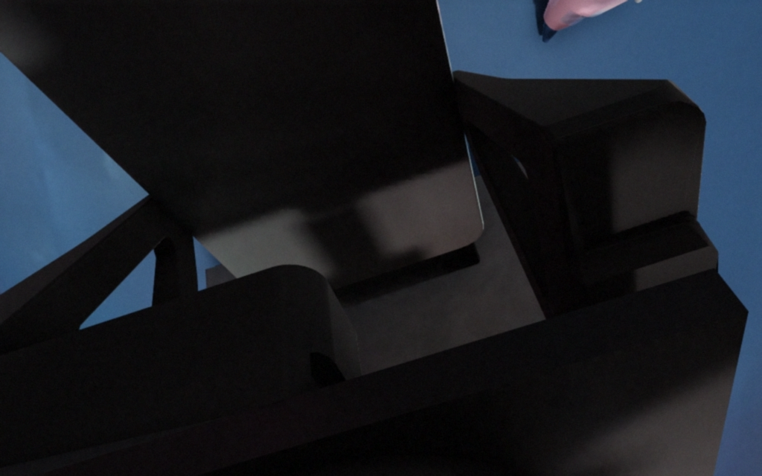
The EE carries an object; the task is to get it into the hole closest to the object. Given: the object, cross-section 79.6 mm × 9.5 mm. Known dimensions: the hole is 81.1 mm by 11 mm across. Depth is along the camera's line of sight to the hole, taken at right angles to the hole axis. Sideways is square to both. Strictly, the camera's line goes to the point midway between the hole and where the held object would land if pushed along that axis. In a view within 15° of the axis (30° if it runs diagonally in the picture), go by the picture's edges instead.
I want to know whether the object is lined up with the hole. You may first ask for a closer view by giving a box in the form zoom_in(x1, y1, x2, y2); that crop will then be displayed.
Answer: zoom_in(190, 0, 630, 440)
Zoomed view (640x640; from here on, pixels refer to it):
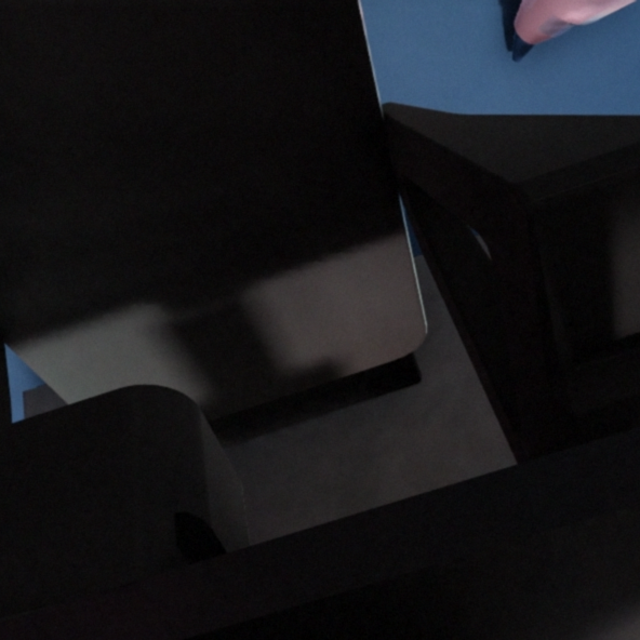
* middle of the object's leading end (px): x=267, y=386
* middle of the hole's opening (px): x=261, y=414
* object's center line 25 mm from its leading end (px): x=237, y=334
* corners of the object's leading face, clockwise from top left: x=126, y=415, x=405, y=323, x=417, y=355, x=130, y=449
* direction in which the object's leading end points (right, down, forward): [0.25, 0.49, 0.83]
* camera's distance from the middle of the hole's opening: 21.5 cm
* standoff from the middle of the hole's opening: 10.5 mm
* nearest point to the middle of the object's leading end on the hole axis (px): x=250, y=395
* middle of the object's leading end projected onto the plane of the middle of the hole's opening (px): x=278, y=405
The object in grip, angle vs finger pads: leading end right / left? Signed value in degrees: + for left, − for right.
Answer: 0
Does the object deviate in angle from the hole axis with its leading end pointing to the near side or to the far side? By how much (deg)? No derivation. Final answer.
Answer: far side, 1°
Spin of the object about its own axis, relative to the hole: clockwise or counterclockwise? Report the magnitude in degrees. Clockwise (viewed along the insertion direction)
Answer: clockwise, 1°
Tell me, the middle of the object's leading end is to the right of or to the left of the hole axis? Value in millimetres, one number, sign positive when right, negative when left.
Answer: 4.7
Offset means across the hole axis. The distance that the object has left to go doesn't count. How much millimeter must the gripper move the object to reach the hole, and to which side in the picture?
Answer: 4.7 mm to the left
